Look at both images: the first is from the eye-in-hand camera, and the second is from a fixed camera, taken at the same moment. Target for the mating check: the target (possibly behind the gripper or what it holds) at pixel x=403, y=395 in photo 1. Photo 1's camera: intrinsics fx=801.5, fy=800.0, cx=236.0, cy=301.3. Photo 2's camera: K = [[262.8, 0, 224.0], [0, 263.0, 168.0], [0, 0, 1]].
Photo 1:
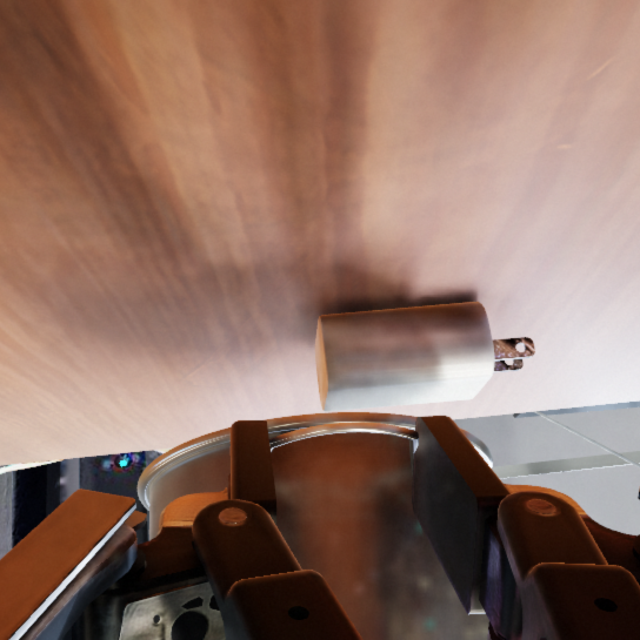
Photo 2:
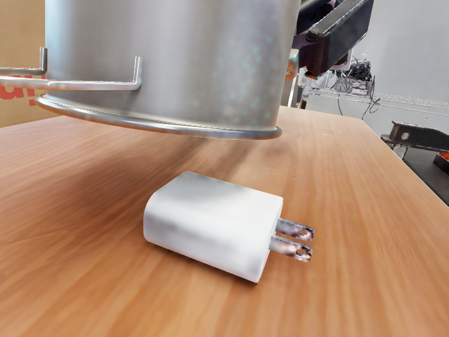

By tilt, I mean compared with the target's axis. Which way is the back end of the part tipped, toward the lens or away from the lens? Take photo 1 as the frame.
Toward the lens
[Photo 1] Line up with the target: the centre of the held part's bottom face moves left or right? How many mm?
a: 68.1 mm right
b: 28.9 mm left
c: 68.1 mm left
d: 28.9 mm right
d
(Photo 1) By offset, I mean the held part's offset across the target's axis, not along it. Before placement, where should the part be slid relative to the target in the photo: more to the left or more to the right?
It should be slid more to the right.
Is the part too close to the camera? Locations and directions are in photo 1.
Yes.
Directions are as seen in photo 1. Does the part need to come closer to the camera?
No.
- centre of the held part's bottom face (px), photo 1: (312, 480)
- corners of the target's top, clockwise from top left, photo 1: (326, 388), (496, 374), (472, 401), (321, 414)
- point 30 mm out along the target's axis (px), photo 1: (419, 497)
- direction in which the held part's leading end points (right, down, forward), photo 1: [-0.05, -0.86, 0.51]
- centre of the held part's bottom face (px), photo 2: (171, 117)
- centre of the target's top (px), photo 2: (220, 194)
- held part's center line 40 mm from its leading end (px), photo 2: (182, 17)
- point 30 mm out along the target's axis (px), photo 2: (229, 122)
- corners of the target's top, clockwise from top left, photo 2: (148, 193), (186, 168), (284, 195), (270, 233)
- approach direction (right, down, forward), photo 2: [-0.12, 0.91, 0.39]
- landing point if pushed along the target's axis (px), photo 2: (169, 168)
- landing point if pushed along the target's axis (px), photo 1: (303, 395)
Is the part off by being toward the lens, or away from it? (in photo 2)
Away from the lens, 22.3 mm.
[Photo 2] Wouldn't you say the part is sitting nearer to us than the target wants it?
No
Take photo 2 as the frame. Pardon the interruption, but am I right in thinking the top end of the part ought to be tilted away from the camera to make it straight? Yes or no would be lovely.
No
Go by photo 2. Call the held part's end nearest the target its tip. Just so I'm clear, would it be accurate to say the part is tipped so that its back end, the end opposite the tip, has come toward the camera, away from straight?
No
